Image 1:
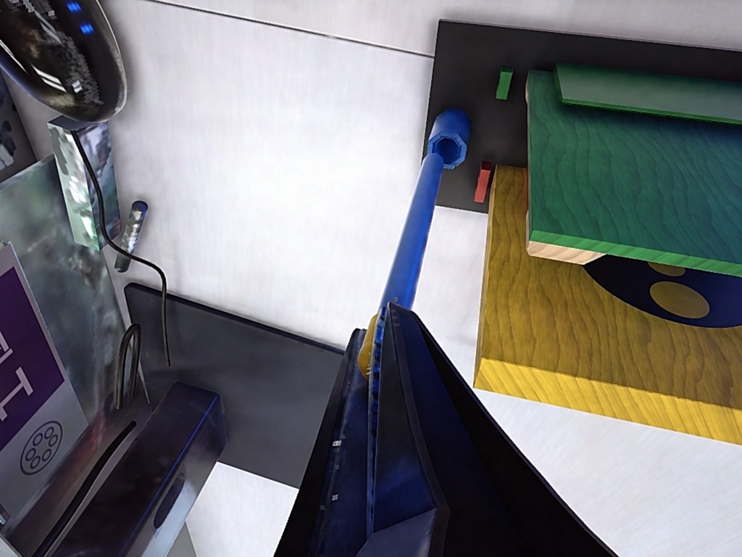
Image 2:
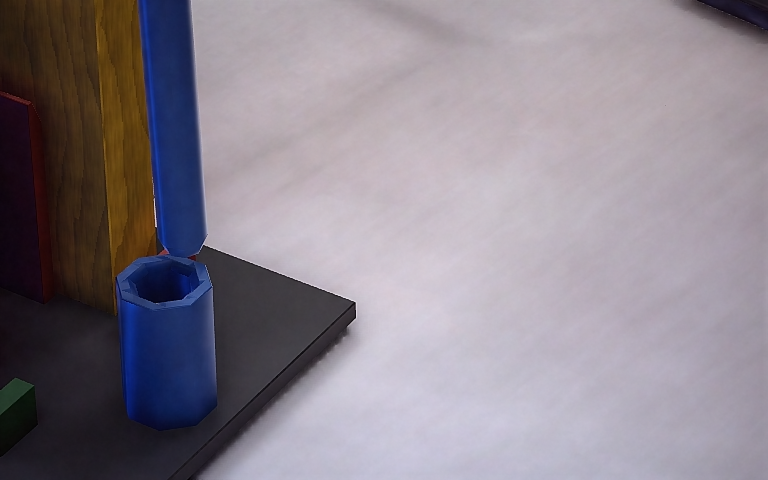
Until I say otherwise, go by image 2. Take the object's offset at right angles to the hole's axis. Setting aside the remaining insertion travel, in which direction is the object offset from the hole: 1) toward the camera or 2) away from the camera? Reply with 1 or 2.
1

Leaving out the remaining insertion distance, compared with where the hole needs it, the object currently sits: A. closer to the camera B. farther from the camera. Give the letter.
A

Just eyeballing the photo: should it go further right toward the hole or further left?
It should go further left.

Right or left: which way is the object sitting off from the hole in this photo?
right

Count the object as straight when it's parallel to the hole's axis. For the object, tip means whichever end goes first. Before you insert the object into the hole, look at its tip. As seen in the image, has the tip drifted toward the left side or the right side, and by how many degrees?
The right side, 2 degrees

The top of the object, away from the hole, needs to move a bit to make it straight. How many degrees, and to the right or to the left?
2° to the right

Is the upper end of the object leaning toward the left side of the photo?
Yes
